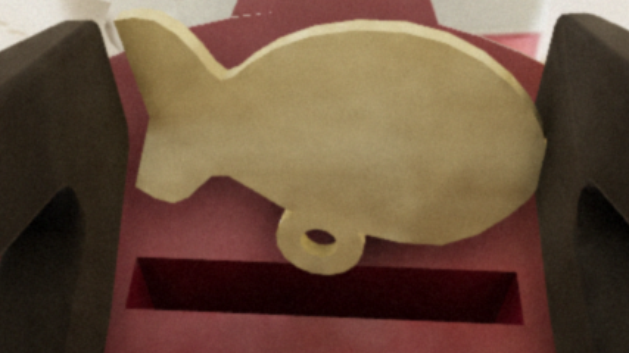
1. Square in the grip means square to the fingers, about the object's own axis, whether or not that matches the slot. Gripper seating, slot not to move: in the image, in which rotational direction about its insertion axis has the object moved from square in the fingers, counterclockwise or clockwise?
Clockwise

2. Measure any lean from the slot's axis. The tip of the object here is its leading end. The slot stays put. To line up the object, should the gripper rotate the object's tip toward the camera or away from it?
Rotate the tip 13.7° away from the camera.

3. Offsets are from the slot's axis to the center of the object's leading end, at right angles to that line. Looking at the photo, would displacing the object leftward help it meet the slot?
No

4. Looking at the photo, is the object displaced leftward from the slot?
Yes

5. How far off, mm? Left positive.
1 mm

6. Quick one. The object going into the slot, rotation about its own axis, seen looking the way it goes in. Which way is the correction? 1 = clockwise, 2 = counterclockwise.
2

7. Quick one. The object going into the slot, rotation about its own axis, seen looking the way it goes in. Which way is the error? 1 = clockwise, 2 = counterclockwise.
1
